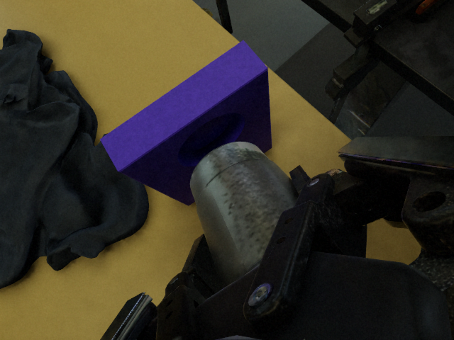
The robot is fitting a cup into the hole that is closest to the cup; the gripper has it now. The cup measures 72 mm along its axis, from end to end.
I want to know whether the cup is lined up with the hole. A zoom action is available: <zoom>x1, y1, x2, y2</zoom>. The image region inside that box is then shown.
<zoom>70, 10, 310, 250</zoom>
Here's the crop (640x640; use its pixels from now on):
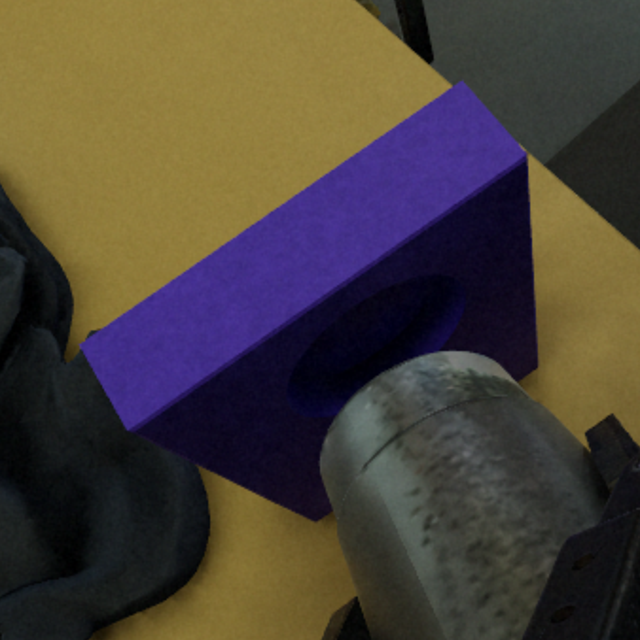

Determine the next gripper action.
Tilt the cup's rear end 2 degrees right and 18 degrees to the far side, pivoting on its leading end. Shift the cup 3.6 mm right and 5.7 mm to the far side. Then push it straight in.

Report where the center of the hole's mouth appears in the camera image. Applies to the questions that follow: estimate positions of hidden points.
[379, 350]

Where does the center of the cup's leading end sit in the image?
[416, 429]

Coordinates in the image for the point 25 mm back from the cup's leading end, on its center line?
[468, 512]

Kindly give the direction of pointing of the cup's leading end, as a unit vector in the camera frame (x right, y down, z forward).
[-0.43, -0.69, 0.58]

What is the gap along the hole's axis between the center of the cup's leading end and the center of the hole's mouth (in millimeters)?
23.8

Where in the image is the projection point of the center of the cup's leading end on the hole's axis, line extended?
[433, 426]

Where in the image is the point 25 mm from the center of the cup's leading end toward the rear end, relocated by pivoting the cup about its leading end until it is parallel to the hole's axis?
[479, 519]

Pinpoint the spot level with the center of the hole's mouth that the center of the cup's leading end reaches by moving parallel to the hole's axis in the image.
[361, 351]
